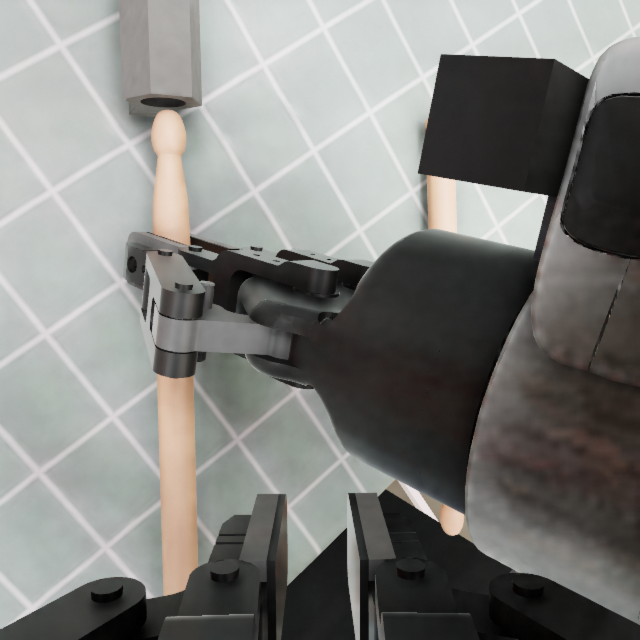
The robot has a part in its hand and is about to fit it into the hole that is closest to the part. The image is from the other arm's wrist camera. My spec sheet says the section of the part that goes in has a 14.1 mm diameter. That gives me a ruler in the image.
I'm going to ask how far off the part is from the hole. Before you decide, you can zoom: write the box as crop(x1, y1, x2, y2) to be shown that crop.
crop(80, 60, 260, 240)
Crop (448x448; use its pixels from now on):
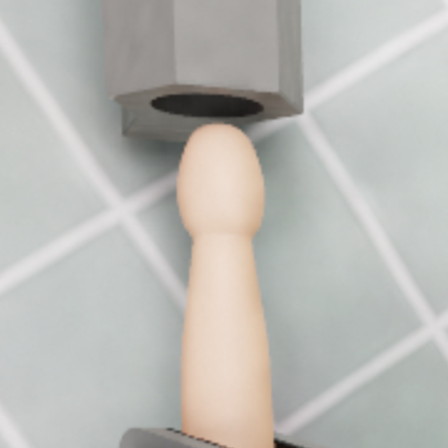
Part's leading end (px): (219, 125)
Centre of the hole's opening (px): (207, 106)
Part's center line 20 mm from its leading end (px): (222, 250)
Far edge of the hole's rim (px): (208, 117)
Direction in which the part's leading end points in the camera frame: [0.00, -0.99, -0.11]
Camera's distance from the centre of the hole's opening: 29.1 cm
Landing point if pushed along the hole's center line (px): (218, 103)

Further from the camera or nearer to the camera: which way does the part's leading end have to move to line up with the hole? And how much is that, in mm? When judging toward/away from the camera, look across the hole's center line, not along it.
2 mm further

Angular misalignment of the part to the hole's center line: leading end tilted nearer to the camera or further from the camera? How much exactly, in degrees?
0°

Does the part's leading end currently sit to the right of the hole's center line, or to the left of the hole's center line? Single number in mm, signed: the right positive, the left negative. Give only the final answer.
2

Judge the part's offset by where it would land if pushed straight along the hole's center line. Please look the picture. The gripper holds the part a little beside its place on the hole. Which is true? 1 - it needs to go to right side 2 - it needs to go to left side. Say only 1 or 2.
2
